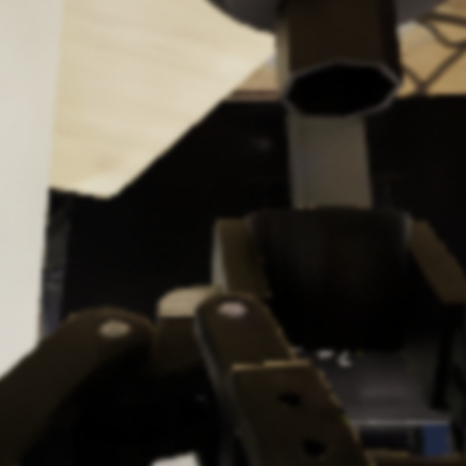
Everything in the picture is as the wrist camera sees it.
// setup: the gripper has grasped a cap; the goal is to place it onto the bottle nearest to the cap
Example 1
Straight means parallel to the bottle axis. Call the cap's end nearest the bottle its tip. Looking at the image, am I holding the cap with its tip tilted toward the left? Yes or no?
No
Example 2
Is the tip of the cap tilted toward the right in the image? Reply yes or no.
yes
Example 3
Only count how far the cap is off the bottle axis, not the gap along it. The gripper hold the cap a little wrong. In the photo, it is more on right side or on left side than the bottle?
Left side
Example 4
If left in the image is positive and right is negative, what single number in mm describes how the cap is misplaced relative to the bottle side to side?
+4.6 mm
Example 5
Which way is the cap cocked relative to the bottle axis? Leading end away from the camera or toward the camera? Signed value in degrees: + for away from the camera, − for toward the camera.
-14
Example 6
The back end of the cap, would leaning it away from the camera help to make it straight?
No
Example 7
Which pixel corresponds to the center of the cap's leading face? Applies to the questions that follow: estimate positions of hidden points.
(325,216)
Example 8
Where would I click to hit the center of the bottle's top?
(339,91)
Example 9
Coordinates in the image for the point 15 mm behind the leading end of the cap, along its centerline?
(327,292)
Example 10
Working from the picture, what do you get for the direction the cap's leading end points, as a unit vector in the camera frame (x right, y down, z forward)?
[0.01, -0.98, 0.18]
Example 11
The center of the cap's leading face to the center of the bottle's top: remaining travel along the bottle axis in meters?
0.0281 m
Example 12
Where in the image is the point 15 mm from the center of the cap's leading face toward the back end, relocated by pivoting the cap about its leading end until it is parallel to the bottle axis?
(330,289)
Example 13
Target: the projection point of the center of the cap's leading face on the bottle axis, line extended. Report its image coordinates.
(349,214)
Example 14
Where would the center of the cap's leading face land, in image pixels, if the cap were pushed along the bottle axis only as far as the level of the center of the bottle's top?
(318,94)
